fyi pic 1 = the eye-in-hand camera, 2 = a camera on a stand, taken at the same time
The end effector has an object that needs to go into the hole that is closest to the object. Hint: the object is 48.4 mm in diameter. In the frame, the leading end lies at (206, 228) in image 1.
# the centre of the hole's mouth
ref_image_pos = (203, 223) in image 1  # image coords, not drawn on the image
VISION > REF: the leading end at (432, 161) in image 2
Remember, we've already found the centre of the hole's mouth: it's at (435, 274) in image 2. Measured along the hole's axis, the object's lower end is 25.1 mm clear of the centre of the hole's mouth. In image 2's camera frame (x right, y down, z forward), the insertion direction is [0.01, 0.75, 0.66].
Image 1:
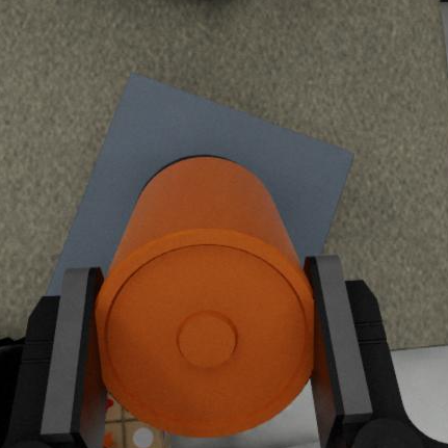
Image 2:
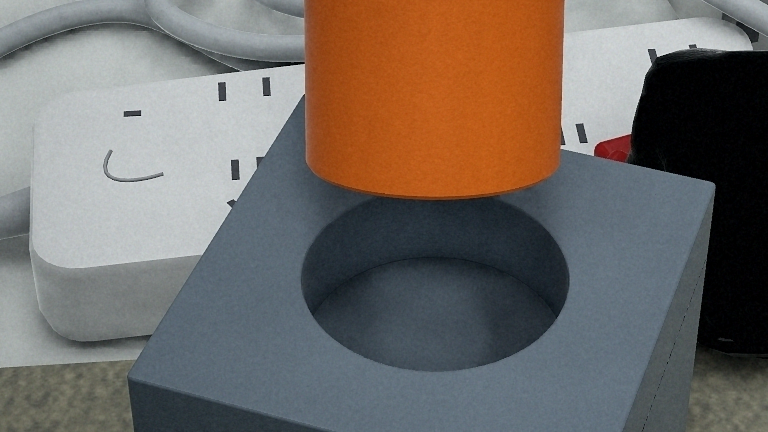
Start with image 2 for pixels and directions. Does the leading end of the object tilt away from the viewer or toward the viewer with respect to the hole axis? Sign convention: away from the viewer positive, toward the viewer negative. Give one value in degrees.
-23
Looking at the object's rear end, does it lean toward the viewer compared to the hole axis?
no
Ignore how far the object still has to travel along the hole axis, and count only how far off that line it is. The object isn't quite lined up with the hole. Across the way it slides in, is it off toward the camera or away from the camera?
away
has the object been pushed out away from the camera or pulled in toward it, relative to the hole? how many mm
pushed out away from the camera, 5 mm
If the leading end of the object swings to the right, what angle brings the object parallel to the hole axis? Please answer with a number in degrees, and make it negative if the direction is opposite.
0
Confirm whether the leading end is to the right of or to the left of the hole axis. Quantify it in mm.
left, 1 mm
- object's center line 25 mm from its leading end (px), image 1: (206, 253)
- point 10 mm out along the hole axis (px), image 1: (204, 220)
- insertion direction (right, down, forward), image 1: [-0.08, 0.09, 0.99]
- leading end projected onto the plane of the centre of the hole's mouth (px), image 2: (432, 258)
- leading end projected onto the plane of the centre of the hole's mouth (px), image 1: (205, 236)
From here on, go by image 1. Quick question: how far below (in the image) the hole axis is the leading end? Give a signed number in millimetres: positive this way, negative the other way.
5
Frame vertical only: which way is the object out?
Toward the bottom
